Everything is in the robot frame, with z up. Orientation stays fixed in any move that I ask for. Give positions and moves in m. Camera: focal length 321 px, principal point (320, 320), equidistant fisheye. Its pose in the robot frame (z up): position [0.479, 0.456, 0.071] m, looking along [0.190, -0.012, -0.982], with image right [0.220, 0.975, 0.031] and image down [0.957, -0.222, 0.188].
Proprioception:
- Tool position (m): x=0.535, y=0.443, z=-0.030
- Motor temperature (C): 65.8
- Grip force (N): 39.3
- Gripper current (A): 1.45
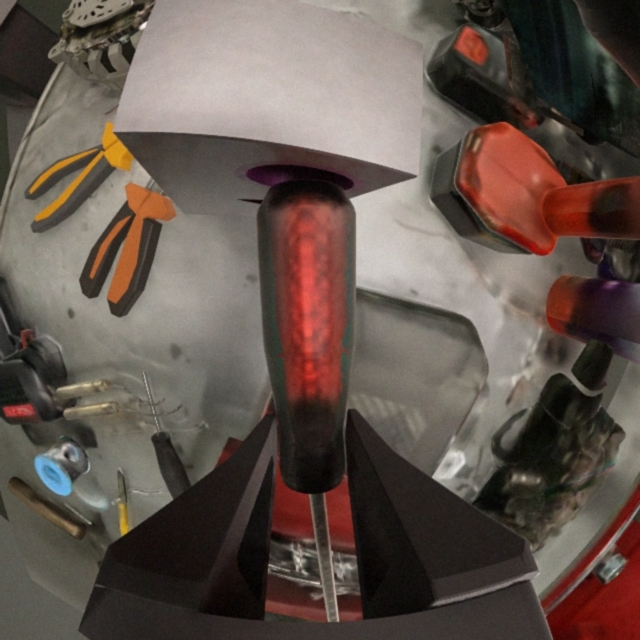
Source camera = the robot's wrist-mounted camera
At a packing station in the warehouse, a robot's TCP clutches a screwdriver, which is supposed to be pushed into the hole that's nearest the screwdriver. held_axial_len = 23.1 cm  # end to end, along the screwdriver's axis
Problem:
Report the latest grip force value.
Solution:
39.3 N
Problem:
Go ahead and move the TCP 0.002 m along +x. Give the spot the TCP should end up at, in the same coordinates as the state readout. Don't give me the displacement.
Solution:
x=0.537, y=0.443, z=-0.030
